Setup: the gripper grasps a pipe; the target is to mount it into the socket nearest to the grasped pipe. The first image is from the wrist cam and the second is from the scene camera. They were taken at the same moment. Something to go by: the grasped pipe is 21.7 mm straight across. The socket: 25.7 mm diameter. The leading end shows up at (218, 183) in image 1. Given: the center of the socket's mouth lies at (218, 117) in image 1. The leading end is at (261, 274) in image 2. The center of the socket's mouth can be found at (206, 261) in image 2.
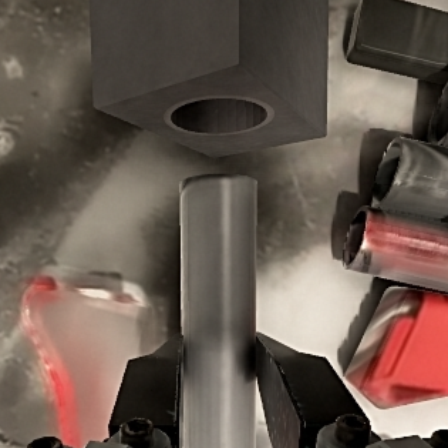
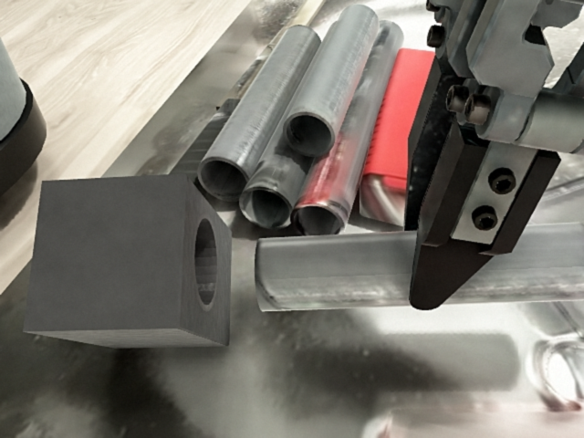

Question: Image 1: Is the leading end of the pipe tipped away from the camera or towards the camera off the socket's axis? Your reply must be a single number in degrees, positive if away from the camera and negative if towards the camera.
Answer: 1

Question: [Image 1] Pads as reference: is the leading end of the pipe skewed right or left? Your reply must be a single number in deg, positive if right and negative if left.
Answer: 0

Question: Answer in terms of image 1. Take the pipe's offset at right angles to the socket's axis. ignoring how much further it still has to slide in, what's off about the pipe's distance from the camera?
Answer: it's too far

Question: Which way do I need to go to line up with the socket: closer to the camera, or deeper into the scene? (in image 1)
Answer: Closer to the camera.

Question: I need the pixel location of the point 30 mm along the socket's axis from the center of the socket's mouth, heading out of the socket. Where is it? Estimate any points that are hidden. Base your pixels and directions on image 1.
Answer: (219, 232)

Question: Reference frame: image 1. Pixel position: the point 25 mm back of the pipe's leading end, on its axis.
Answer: (218, 271)

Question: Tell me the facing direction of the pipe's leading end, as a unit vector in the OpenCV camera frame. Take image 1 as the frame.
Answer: [-0.01, -1.00, -0.09]

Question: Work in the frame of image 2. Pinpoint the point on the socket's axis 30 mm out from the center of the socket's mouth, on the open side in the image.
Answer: (307, 258)

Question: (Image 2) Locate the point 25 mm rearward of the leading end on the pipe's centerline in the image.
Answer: (344, 271)

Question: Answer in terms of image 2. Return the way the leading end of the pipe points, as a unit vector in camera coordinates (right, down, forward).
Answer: [-0.99, 0.05, 0.13]

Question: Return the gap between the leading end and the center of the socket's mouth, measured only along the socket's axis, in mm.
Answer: 16

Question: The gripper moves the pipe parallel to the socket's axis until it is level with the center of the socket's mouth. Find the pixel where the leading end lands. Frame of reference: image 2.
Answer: (210, 276)

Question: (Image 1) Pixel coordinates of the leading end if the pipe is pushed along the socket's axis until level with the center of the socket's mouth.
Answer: (217, 125)

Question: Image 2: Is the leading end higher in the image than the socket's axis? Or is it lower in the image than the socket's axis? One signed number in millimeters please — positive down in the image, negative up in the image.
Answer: 4

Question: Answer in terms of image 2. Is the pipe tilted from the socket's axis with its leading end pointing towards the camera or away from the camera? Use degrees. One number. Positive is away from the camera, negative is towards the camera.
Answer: 1
